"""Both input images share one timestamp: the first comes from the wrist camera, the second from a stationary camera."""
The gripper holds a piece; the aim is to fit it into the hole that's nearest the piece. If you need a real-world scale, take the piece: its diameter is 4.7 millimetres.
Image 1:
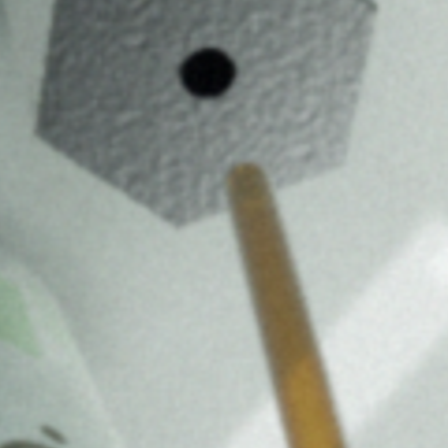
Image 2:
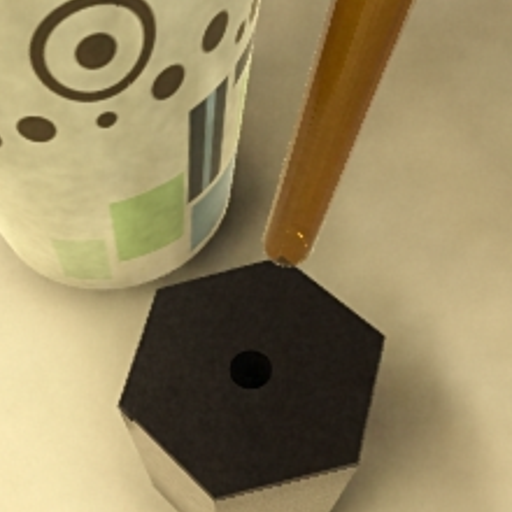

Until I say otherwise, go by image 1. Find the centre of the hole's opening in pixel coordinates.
[207, 73]
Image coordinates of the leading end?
[246, 182]
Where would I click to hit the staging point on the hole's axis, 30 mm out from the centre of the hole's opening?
[256, 210]
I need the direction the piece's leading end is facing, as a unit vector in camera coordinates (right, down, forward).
[-0.26, -0.46, 0.85]
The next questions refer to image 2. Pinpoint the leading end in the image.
[285, 248]
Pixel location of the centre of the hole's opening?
[250, 369]
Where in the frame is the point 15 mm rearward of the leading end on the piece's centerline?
[327, 129]
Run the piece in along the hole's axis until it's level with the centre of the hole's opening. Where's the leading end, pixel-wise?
[270, 374]
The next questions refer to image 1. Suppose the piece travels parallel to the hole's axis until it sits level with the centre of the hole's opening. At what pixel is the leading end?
[199, 51]
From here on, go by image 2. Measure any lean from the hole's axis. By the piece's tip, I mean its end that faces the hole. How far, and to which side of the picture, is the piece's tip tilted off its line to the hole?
7° to the left
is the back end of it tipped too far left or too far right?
right
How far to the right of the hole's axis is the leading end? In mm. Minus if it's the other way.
2.7
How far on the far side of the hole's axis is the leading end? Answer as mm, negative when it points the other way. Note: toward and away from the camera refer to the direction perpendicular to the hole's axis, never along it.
-0.6
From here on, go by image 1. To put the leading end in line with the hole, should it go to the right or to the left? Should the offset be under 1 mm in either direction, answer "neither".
neither
